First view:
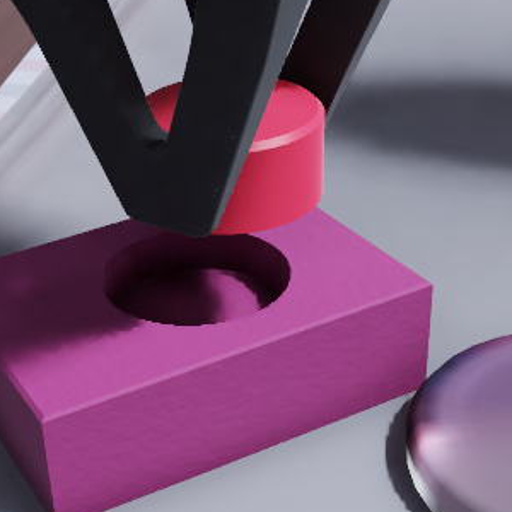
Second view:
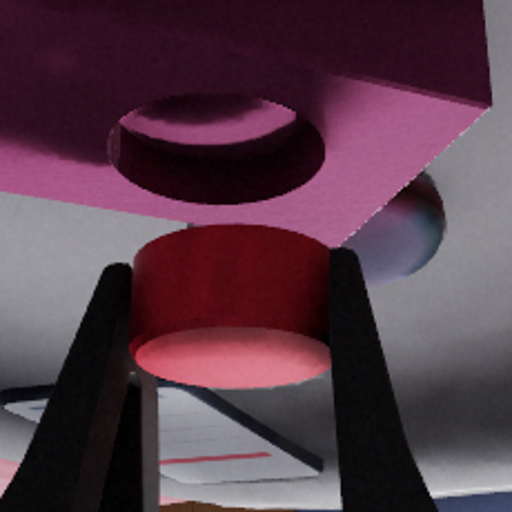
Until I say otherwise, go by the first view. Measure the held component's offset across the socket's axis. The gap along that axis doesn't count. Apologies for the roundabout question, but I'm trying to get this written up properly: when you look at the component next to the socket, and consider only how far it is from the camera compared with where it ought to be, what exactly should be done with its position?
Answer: Move it farther from the camera
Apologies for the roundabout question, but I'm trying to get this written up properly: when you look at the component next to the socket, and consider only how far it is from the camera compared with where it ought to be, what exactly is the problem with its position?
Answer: It's too close to the camera
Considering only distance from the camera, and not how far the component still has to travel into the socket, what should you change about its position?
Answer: Move it farther from the camera
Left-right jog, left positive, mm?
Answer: 6.0 mm
